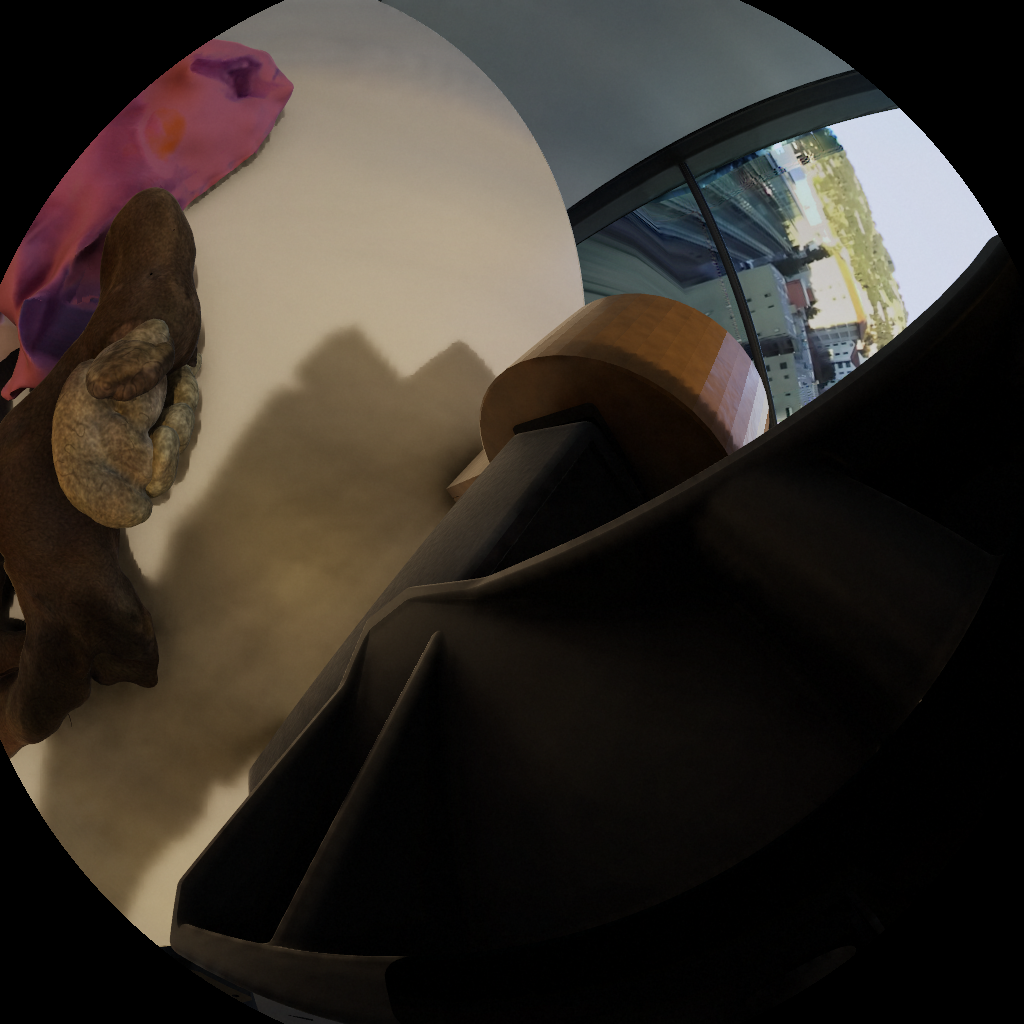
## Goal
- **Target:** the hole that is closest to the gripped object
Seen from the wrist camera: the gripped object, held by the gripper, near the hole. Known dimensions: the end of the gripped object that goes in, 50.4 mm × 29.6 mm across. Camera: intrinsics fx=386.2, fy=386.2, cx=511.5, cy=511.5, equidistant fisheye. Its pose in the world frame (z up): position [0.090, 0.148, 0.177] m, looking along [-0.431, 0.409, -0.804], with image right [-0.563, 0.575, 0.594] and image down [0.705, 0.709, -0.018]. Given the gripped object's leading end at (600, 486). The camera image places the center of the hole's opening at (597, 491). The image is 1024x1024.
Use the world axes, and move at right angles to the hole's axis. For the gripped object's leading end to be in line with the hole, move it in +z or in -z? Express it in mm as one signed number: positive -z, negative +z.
10
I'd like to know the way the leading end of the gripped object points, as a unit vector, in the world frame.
[-0.99, -0.06, 0.08]
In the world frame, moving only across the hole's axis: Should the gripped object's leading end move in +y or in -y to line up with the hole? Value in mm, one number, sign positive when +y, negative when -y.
7
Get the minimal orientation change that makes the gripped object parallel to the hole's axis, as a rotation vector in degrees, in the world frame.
[0, -5, -3]
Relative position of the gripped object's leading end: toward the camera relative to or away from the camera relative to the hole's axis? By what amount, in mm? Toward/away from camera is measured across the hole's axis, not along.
Toward, 12 mm
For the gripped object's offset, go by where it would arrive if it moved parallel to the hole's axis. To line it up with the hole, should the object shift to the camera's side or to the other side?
the other side
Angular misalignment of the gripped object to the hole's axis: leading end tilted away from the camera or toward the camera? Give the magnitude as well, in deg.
Toward, 6 deg
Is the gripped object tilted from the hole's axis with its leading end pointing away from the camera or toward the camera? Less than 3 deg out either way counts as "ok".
Toward
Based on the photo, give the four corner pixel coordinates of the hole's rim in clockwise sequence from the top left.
(520, 435), (593, 415), (669, 547), (598, 543)
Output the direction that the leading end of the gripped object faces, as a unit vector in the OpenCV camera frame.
[0.58, -0.74, 0.34]
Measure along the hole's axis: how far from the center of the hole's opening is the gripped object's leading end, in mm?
7 mm
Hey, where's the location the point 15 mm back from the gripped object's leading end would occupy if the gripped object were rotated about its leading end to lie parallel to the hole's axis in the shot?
(575, 524)
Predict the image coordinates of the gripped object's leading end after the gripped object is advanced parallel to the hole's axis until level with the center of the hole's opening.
(610, 471)
